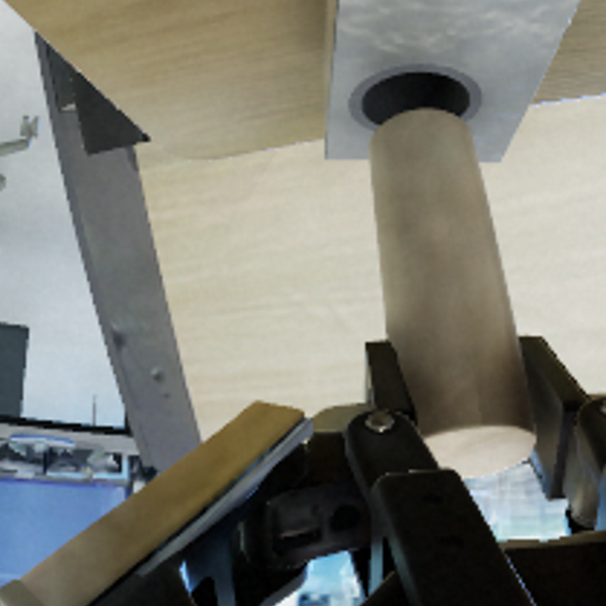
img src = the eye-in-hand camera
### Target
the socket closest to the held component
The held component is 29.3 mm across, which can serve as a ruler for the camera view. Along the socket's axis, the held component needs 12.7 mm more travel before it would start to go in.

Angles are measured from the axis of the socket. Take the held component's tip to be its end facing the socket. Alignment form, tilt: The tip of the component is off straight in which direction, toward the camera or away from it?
The tip is off straight by 16° away from the camera.
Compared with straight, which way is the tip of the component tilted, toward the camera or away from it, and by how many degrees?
Away from the camera, 16°
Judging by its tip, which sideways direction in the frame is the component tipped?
Left
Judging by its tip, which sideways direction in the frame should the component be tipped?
Right
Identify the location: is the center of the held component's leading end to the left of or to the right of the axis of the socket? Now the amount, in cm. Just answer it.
right, 0.05 cm
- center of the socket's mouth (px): (415, 103)
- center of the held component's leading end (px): (421, 147)
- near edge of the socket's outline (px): (412, 72)
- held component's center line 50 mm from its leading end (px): (445, 297)
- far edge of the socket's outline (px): (417, 131)
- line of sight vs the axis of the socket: 57°
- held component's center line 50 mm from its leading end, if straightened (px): (433, 322)
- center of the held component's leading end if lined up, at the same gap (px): (418, 142)
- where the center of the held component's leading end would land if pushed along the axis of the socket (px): (417, 108)
